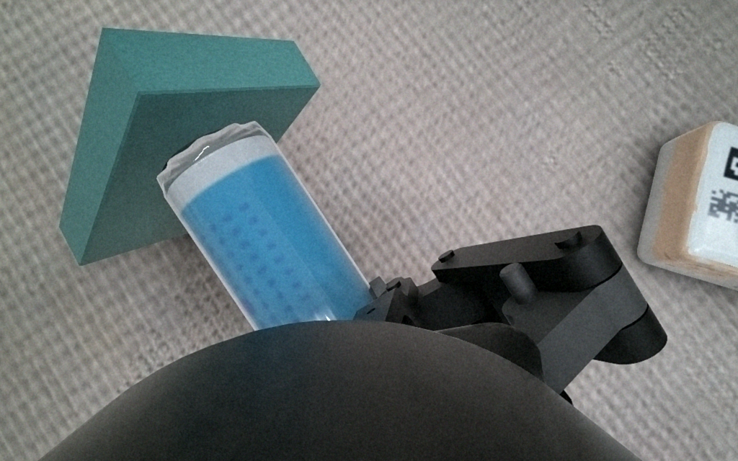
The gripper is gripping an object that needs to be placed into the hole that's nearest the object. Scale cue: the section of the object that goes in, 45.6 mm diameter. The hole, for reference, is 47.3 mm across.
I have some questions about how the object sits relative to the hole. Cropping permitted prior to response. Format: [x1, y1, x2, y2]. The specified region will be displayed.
[0, 0, 420, 420]
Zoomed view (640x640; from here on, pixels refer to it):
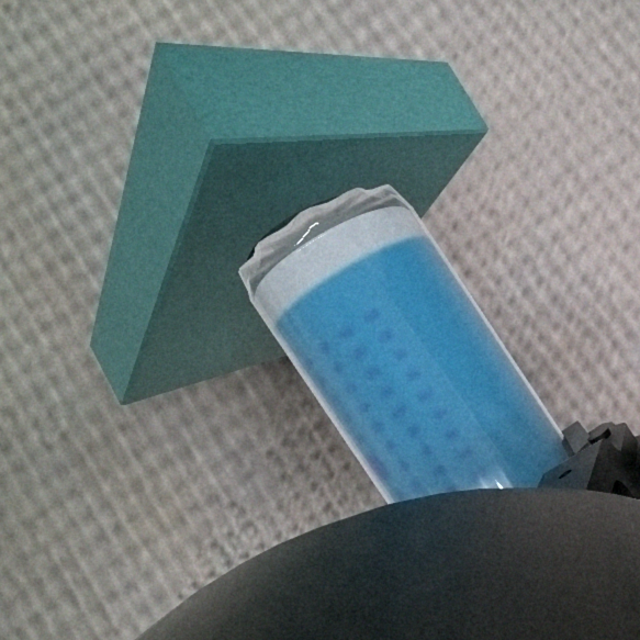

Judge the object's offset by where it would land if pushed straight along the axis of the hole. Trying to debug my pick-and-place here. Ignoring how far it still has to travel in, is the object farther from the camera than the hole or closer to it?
Closer

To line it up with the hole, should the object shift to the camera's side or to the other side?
the other side

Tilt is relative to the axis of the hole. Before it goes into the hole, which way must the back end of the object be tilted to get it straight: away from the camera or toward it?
The back end must be tilted 8° toward the camera.

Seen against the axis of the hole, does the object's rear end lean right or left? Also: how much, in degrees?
4° right

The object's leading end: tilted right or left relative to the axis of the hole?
Left
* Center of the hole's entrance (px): (327, 241)
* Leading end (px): (320, 232)
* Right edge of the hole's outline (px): (400, 206)
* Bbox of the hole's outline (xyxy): [245, 191, 401, 286]
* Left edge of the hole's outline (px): (250, 278)
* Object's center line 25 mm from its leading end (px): (376, 316)
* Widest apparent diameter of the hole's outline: 167 px
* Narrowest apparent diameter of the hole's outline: 71 px
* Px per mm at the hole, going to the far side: 1.5
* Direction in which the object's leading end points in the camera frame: [-0.55, -0.84, -0.04]

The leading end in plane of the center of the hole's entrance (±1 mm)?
No
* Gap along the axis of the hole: 0.86 cm
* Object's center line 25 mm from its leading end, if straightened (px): (369, 316)
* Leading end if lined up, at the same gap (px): (341, 266)
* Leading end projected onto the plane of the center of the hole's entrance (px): (304, 204)
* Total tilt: 8°
